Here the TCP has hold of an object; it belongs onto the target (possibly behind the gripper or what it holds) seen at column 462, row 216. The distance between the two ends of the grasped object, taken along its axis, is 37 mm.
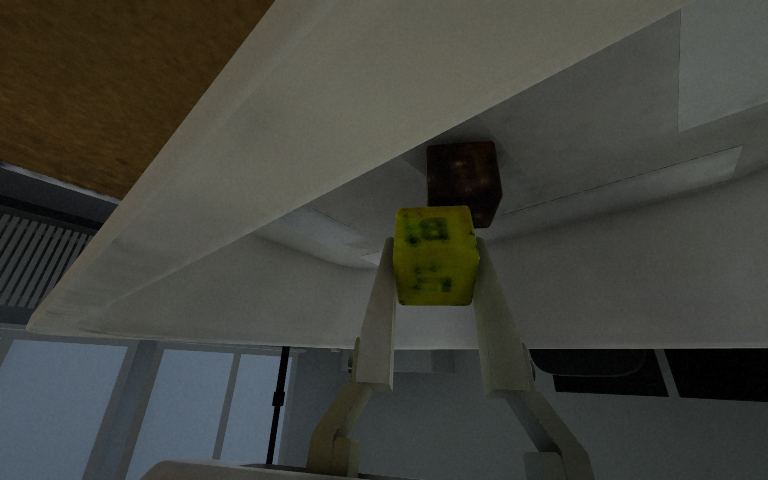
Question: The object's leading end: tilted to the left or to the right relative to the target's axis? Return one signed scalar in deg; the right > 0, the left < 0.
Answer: -1
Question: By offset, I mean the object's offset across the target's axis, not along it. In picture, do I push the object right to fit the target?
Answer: Yes
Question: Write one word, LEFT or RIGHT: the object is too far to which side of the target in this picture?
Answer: LEFT
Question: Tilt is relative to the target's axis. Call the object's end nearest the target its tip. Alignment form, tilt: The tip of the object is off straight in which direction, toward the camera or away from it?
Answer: The tip is off straight by 21° away from the camera.
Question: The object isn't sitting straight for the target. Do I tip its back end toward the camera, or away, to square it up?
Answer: Away
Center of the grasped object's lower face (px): (432, 230)
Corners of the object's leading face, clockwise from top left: (396, 206), (469, 203), (463, 252), (401, 253)
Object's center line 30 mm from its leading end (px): (434, 274)
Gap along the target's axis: 8 mm
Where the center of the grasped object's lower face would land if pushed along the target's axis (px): (431, 217)
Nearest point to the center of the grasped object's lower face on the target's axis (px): (463, 229)
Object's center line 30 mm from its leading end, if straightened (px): (434, 284)
